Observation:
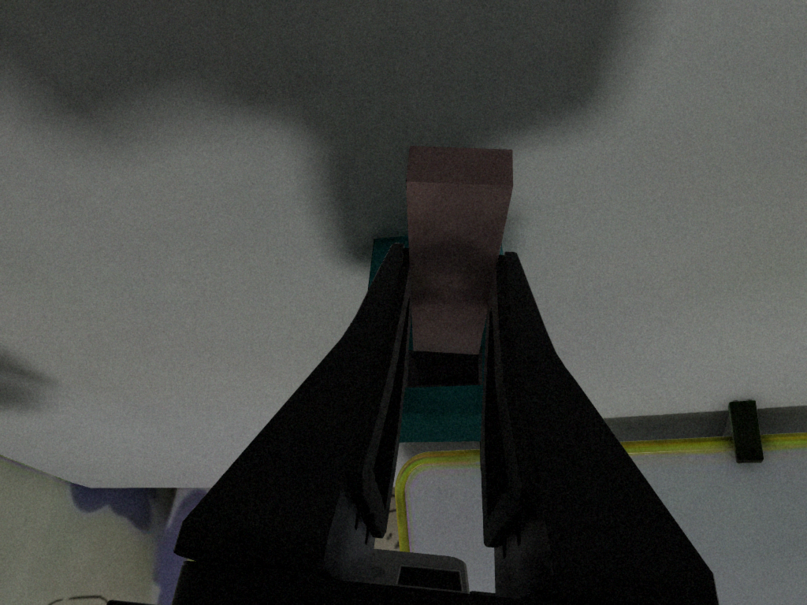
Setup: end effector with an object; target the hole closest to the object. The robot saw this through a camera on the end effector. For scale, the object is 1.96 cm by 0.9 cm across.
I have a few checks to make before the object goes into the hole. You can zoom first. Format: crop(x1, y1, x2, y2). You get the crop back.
crop(270, 140, 570, 440)
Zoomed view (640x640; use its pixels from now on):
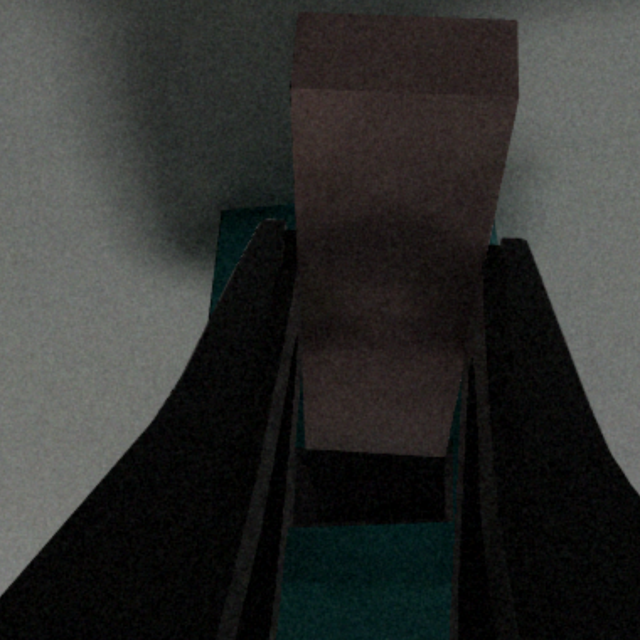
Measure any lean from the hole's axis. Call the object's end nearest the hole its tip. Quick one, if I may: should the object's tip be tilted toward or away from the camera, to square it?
Toward
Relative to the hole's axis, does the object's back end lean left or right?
right
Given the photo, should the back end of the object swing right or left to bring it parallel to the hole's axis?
left
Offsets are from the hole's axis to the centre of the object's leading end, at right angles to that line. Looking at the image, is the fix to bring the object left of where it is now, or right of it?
The fix is to bring it left.
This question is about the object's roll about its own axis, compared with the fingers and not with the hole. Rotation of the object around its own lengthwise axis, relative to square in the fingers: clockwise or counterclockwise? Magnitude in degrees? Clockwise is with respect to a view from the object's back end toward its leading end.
counterclockwise, 0.7°
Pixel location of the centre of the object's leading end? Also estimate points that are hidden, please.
[376, 424]
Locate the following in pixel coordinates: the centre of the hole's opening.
[369, 483]
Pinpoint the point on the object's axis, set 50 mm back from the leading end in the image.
[392, 223]
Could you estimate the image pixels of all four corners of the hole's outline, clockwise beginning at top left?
[297, 451], [444, 443], [445, 518], [292, 524]
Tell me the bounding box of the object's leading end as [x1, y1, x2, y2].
[305, 392, 446, 457]
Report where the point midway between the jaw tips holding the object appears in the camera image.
[389, 260]
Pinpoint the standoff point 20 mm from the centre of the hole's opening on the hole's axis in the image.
[344, 419]
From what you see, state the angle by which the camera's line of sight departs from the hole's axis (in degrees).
28.3°
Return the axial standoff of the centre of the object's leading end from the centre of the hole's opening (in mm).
14.3 mm
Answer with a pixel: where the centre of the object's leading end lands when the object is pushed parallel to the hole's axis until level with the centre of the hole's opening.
[392, 469]
